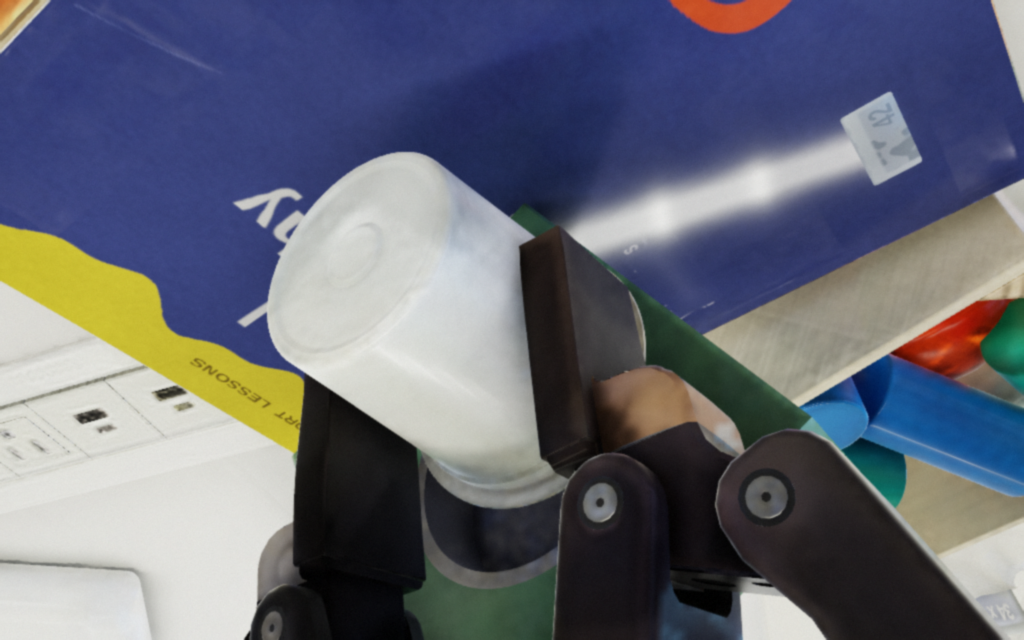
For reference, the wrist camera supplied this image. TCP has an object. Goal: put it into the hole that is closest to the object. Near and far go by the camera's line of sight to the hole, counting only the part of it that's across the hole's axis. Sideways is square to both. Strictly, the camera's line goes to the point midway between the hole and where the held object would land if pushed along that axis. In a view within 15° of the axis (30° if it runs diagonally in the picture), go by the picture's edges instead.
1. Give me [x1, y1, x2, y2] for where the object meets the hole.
[250, 50, 840, 640]
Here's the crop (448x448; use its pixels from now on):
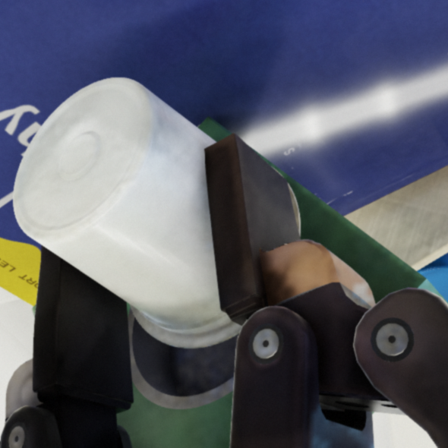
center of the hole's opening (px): (204, 299)
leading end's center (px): (206, 246)
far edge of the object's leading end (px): (151, 207)
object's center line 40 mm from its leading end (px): (96, 166)
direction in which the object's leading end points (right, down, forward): [0.56, 0.45, 0.70]
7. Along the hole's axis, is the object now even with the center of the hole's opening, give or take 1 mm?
no
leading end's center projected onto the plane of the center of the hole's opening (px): (238, 272)
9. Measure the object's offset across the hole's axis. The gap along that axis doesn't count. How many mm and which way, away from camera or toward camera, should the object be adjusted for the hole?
4 mm away from the camera.
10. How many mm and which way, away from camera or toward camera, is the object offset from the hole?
4 mm toward the camera.
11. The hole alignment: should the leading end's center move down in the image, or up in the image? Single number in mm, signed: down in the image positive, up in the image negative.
11
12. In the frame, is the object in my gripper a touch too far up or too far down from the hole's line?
up
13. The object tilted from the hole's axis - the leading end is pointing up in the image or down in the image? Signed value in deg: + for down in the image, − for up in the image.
-2
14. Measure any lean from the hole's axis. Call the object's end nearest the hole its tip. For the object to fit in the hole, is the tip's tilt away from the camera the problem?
Yes
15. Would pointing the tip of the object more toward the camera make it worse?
No
